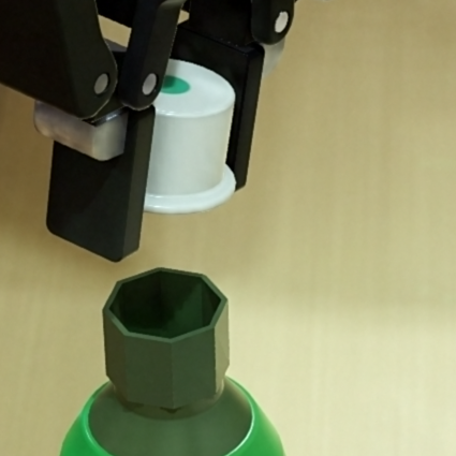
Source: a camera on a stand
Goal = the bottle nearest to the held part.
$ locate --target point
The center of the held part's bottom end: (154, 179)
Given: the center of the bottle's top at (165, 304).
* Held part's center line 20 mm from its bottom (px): (166, 98)
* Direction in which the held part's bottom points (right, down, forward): [-0.13, 0.85, 0.51]
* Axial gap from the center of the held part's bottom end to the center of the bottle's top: 33.8 mm
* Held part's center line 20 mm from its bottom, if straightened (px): (152, 104)
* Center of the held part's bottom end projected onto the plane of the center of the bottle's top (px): (159, 299)

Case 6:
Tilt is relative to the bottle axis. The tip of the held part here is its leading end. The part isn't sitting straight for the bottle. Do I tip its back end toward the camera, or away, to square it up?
Toward

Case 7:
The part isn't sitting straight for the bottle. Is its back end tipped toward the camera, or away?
Away

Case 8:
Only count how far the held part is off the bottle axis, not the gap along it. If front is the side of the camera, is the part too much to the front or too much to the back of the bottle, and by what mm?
Too much to the back, 2.1 mm.

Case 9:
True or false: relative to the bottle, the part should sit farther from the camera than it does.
False

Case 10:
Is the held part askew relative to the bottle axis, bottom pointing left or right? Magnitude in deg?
Left, 9.2°

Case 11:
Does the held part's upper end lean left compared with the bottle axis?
No
